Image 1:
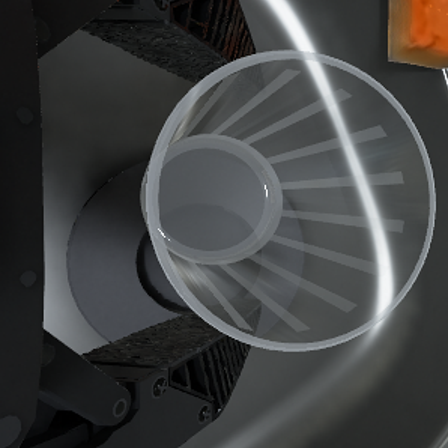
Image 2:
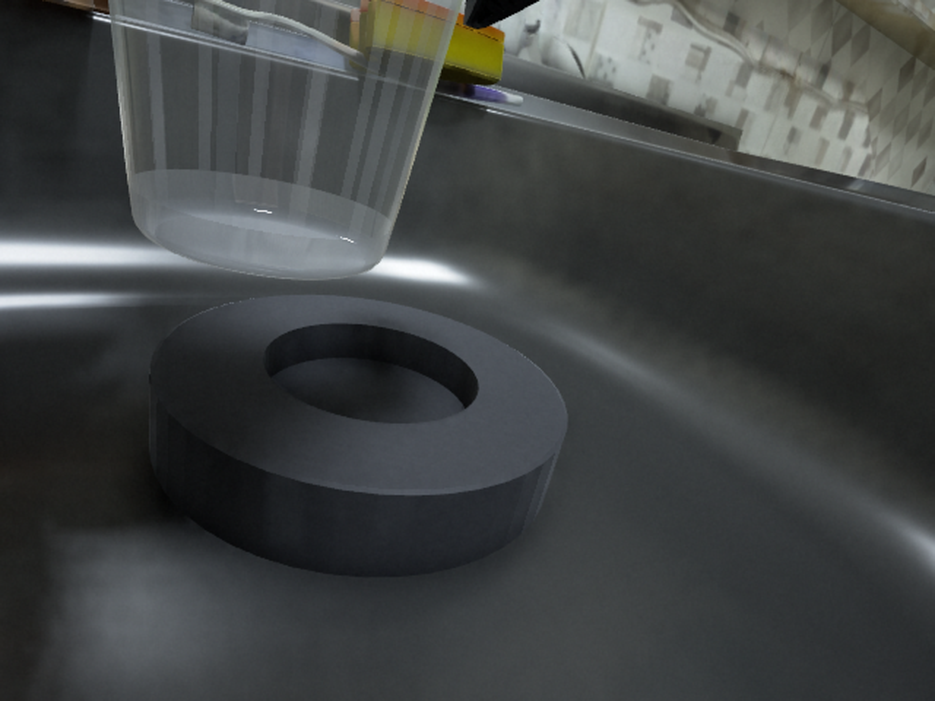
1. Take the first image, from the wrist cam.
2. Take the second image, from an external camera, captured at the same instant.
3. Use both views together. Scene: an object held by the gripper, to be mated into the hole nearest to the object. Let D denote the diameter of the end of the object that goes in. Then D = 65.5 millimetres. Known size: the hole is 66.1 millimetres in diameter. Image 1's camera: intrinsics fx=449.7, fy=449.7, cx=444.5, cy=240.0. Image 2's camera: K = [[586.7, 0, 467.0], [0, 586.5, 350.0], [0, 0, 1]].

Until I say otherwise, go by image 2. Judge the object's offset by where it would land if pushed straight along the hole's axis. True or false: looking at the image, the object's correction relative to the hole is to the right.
True
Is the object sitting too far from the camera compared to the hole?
No
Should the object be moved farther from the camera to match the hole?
Yes
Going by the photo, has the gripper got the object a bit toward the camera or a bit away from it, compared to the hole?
A bit toward the camera, 2.9 mm.
